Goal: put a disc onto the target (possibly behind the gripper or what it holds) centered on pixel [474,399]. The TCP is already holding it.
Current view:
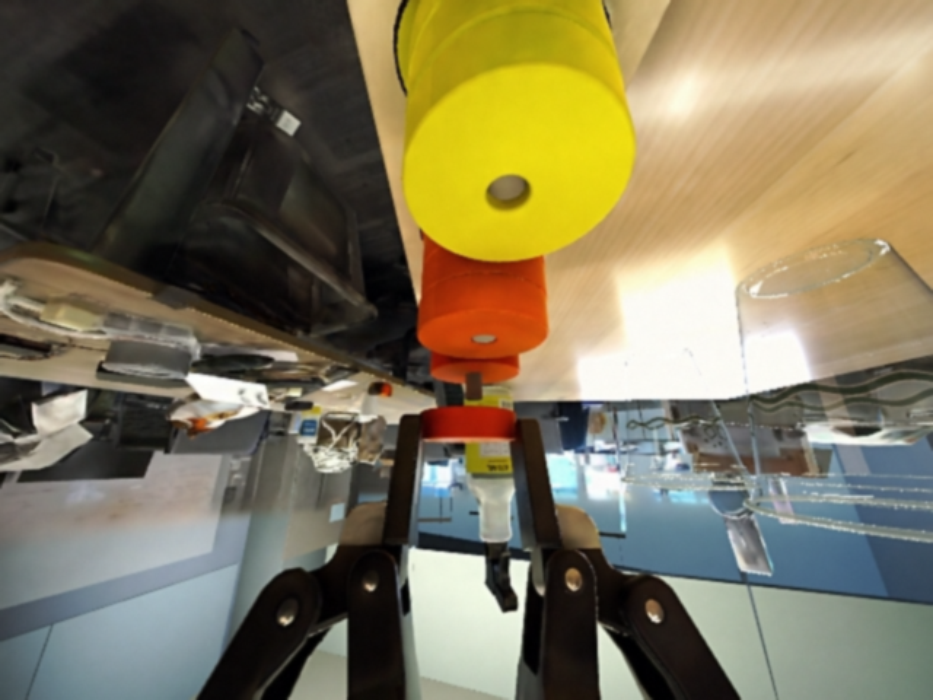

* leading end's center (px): (467, 413)
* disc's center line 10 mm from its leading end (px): (467, 439)
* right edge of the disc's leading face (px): (515, 412)
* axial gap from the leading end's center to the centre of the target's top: 5.7 mm
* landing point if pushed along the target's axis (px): (467, 398)
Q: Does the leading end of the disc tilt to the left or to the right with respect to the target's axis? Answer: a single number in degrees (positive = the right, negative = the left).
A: 0
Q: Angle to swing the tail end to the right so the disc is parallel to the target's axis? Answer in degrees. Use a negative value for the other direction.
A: 0
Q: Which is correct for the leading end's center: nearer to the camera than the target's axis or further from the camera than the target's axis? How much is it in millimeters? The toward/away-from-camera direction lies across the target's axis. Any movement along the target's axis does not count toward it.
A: Hard to tell from this view: probably between 15.0 mm nearer and 0.0 mm. I'd look again from closer, or from another side.
